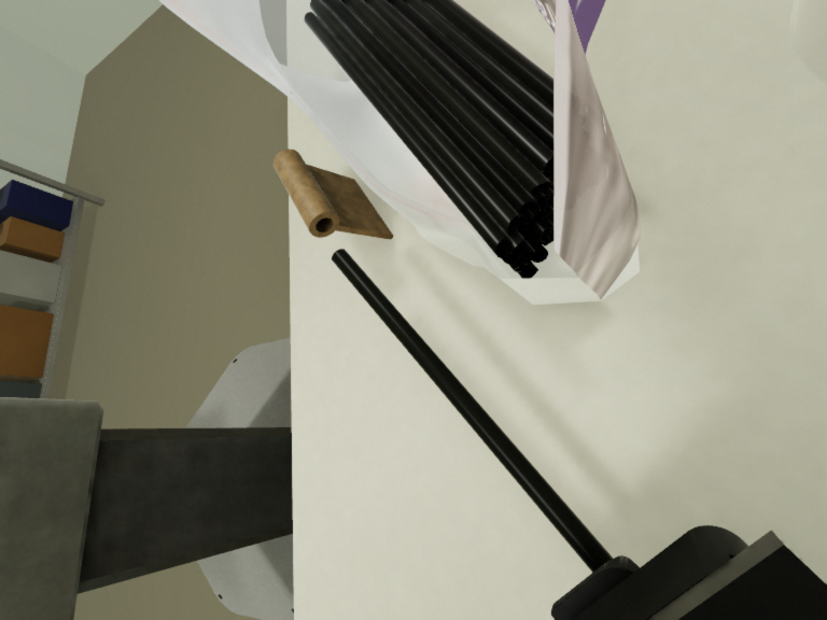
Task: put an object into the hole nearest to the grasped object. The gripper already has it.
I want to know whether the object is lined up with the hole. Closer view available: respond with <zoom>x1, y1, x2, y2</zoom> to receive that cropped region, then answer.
<zoom>290, 200, 400, 310</zoom>
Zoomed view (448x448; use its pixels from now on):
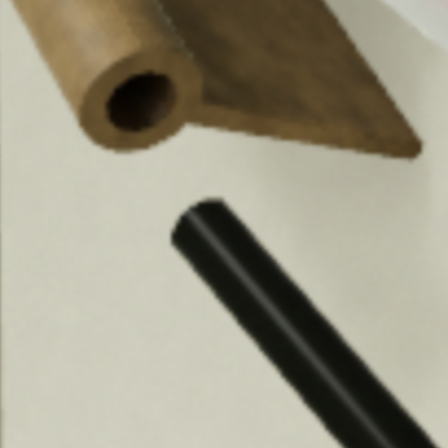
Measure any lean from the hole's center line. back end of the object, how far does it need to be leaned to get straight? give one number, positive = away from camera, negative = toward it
-2°
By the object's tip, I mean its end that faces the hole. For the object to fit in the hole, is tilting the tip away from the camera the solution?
Yes
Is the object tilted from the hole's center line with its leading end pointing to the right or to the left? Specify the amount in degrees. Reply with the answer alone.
Left, 8°
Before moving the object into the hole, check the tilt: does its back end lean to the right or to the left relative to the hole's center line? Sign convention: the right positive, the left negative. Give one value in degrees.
+8
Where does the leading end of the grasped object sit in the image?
[201, 225]
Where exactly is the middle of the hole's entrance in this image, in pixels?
[142, 102]
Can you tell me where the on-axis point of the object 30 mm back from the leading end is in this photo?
[334, 381]
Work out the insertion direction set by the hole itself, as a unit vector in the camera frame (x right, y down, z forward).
[-0.47, -0.74, 0.48]
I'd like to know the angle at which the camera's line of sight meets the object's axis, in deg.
53°
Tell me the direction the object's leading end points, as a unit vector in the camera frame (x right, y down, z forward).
[-0.60, -0.67, 0.44]
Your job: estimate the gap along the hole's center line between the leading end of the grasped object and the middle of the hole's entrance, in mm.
24.1 mm
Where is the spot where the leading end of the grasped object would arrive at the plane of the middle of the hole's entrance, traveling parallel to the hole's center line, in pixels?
[129, 102]
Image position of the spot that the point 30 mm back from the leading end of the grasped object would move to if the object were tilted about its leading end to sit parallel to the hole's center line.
[300, 398]
